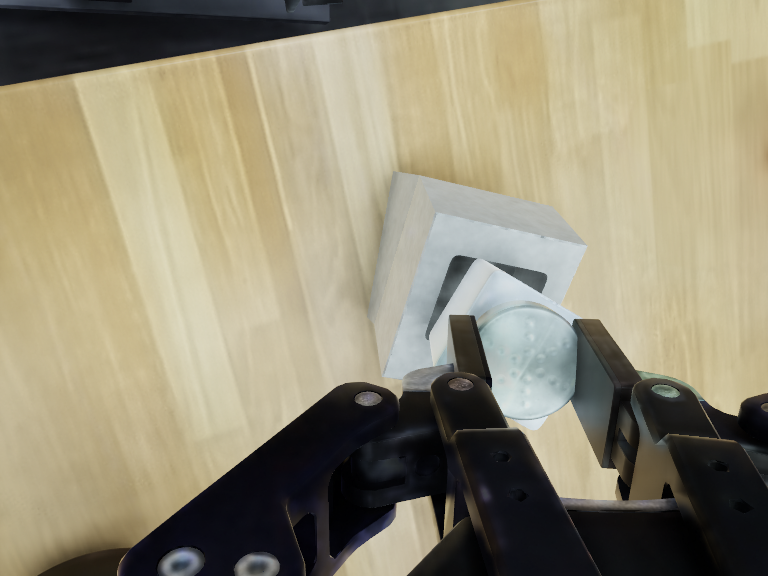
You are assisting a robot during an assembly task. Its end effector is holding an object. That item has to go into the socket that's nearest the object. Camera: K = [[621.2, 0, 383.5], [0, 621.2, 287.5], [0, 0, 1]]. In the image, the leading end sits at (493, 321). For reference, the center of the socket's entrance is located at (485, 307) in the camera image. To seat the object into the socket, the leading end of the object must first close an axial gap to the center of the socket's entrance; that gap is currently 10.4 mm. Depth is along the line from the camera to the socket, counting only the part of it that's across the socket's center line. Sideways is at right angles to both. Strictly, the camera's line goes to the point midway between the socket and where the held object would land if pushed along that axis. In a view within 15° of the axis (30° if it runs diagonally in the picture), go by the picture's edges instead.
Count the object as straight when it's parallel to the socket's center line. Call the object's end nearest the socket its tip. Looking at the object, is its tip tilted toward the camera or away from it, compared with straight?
away
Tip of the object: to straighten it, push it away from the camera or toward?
Toward
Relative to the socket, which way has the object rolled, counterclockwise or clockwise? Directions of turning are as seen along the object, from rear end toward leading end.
Clockwise
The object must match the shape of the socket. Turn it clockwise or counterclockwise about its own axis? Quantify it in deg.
16.0° counterclockwise
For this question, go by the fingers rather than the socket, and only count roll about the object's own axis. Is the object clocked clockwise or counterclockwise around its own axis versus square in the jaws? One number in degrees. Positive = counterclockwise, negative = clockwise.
-29.4
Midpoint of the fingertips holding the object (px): (520, 350)
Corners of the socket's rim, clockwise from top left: (453, 253), (550, 273), (514, 356), (422, 339)
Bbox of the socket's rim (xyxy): [422, 253, 550, 356]
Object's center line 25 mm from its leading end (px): (503, 334)
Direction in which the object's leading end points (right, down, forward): [0.04, -0.11, 0.99]
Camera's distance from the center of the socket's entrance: 23.8 cm
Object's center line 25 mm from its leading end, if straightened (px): (511, 362)
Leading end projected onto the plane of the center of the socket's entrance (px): (486, 307)
